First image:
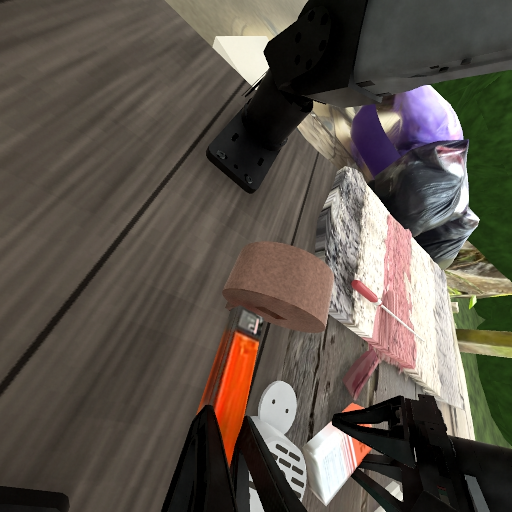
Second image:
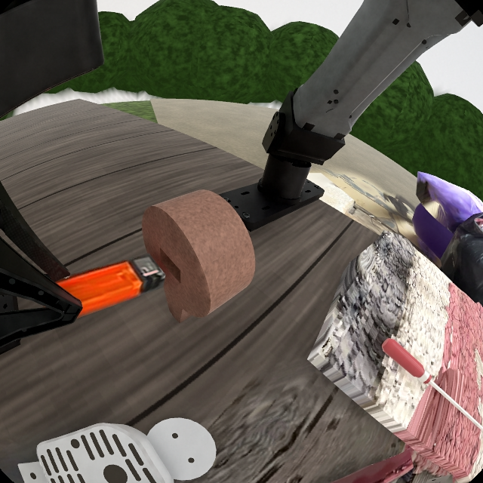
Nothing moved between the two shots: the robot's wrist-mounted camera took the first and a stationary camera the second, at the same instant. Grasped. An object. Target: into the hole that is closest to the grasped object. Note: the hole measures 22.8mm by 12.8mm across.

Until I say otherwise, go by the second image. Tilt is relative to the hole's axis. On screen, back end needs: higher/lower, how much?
Lower, 9°
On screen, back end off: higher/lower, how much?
Higher, 9°
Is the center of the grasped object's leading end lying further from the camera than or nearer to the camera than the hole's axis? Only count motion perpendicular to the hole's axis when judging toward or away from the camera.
further
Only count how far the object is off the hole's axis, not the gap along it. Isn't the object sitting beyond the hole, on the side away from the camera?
Yes
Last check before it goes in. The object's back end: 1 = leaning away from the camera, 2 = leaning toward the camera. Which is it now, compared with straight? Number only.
2
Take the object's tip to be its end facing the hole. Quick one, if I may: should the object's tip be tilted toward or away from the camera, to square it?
Toward
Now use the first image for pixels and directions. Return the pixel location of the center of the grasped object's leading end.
[247, 313]
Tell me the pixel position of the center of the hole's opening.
[270, 313]
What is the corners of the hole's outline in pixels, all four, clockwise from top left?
[253, 306], [263, 306], [287, 319], [276, 319]
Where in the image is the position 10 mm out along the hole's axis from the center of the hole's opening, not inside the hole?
[265, 327]
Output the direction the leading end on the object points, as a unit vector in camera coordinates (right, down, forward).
[0.22, -0.75, 0.63]
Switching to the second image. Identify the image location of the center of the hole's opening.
[169, 265]
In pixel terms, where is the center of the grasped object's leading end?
[155, 270]
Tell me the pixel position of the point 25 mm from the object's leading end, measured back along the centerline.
[122, 280]
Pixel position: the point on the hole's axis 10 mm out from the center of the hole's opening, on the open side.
[156, 272]
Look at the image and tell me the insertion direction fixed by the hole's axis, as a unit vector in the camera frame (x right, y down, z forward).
[0.69, -0.38, 0.62]
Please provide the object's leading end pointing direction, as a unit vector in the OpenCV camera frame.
[0.63, -0.20, 0.75]
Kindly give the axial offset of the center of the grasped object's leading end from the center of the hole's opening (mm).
5.0
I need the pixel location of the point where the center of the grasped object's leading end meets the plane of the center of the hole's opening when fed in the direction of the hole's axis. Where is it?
[161, 266]
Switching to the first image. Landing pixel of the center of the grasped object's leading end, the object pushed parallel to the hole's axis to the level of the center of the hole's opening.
[250, 306]
